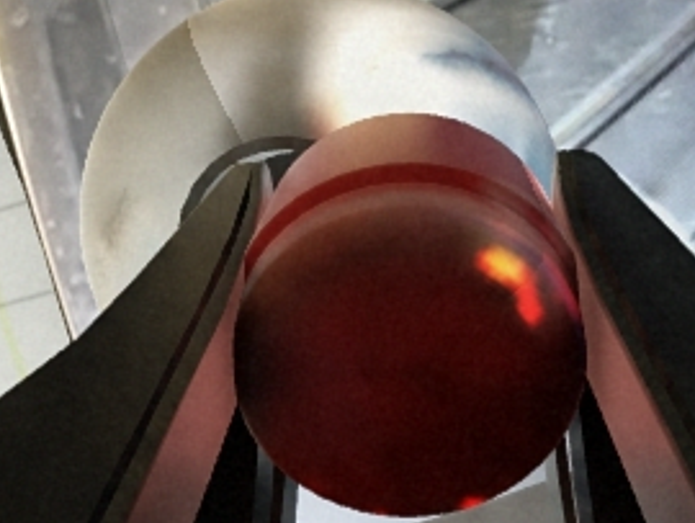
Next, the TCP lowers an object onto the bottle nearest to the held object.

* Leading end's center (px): [409, 249]
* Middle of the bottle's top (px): [283, 243]
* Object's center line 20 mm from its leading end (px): [409, 328]
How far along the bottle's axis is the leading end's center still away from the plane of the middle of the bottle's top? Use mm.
Unclear when looking along the axis: about 0 to 11 mm. A side view would help.
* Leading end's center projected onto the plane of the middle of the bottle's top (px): [409, 245]
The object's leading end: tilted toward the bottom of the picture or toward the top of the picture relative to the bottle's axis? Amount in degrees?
14 degrees up
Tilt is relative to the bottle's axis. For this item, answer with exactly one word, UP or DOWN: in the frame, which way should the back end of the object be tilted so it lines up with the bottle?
UP
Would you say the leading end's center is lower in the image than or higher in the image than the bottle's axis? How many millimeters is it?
0.1 mm lower
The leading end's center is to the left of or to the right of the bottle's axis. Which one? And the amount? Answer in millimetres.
12.9 mm right
